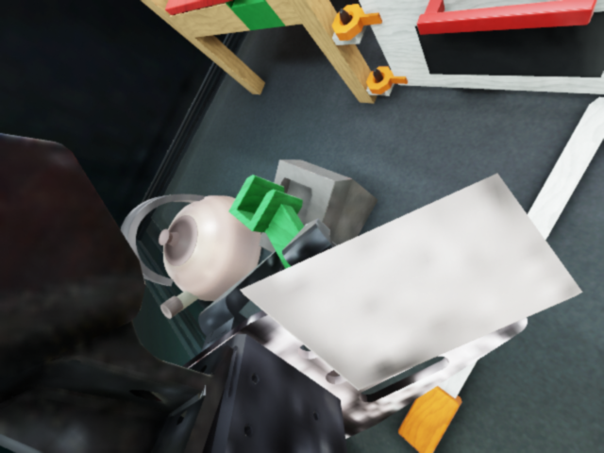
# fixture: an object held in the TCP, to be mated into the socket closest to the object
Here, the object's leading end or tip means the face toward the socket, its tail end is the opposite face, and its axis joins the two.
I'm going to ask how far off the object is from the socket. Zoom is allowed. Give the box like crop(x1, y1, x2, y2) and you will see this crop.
crop(240, 170, 340, 270)
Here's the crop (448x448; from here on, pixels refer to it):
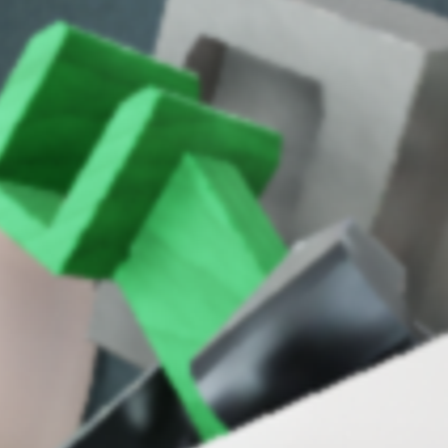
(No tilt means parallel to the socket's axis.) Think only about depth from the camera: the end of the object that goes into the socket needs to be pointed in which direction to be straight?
Toward the camera
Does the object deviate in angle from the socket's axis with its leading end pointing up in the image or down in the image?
down
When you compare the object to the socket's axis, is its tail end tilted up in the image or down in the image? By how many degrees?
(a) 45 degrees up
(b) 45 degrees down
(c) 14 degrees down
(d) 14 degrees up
d
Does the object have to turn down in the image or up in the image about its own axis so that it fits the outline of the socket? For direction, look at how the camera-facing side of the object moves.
up
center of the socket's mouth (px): [235, 150]
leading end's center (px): [196, 180]
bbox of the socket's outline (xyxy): [147, 29, 332, 271]
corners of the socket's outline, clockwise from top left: [192, 29], [332, 86], [278, 271], [147, 208]
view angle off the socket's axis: 33 degrees
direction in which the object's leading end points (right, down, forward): [0.45, 0.08, 0.89]
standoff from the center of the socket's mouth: 15.3 mm
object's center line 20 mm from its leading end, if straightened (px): [122, 198]
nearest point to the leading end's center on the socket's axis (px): [185, 161]
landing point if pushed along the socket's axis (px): [245, 168]
